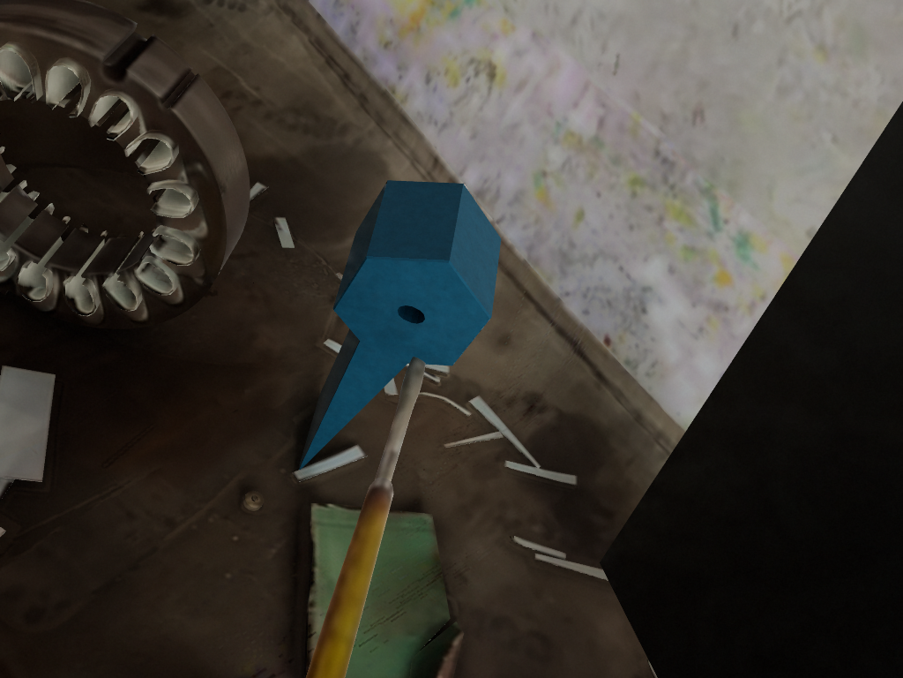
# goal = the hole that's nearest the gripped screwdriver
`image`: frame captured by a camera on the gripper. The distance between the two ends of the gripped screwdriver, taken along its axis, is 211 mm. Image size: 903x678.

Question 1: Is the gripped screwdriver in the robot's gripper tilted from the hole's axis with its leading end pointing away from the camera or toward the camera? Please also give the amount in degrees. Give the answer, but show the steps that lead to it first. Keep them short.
If it were straight, the gripped screwdriver would be seen about 45° from end-on
It's seen about 36° from end-on
Its back end leans 45 - 36 = 9° toward the camera, so its leading end points away from the camera
So: 9° away
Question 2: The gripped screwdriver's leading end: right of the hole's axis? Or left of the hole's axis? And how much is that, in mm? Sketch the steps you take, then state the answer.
Leading end at x=419, y=359, hole at x=411, y=314
Gap along the axis ≈ 14.0 mm
Pushed straight in, it lands at x=426, y=323
Its miss has a component of 16.5 px right
Scale that way ≈ 3.81 px/mm
Offset = 16.5 / 3.81 = 4.3 mm
So: 4.3 mm right
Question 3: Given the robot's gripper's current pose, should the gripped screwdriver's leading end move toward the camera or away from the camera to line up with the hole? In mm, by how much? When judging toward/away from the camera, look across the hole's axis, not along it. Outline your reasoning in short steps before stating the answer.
Leading end at x=419, y=359, hole at x=411, y=314
Gap along the axis ≈ 14.0 mm
Pushed straight in, it lands at x=426, y=323
Its miss has a component of 5.2 px away from the camera
Scale that way ≈ 2.82 px/mm
Offset = 5.2 / 2.82 = 1.8 mm
So: 1.8 mm toward
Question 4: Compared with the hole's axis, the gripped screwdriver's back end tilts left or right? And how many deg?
3° left
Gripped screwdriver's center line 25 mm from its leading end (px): x=401, y=420
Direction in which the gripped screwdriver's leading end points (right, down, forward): [0.14, -0.55, 0.82]
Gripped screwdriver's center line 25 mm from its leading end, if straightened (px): x=404, y=433
